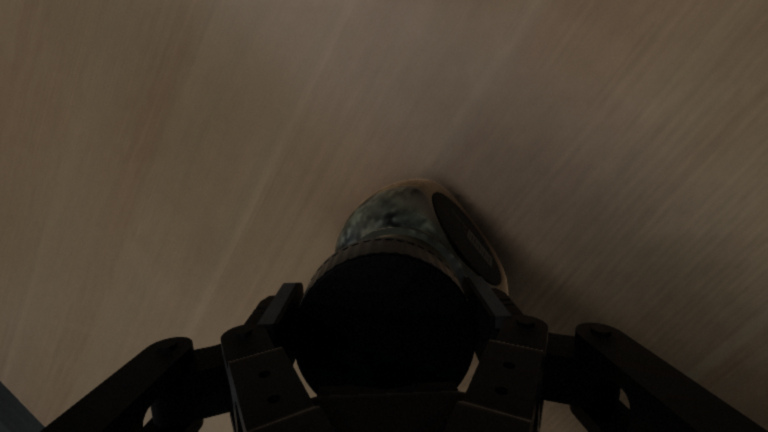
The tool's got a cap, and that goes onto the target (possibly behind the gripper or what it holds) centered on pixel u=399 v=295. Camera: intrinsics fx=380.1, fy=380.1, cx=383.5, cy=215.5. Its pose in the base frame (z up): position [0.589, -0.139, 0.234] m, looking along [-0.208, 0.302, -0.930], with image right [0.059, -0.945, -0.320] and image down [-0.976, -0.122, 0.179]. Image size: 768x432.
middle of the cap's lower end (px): [384, 315]
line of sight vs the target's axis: 27.6°
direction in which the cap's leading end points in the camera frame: [-0.02, -0.18, 0.98]
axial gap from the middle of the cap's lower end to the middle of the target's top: 22 mm
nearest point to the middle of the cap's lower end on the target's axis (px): [384, 316]
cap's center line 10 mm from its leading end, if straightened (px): [375, 327]
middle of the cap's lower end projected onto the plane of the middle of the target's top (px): [399, 295]
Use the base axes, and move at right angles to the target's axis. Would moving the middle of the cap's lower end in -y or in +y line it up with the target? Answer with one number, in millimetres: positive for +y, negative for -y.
0
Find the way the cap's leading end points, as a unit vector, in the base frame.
[-0.03, 0.34, -0.94]
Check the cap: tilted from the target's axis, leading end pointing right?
no
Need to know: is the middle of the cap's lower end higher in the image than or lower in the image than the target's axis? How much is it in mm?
0 mm
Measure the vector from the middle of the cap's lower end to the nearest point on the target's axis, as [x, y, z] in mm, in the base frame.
[-0.1, -0.2, 0.0]
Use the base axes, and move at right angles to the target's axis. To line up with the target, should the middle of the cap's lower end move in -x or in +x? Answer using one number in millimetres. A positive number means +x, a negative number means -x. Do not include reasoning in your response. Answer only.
0
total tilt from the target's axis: 19.8°
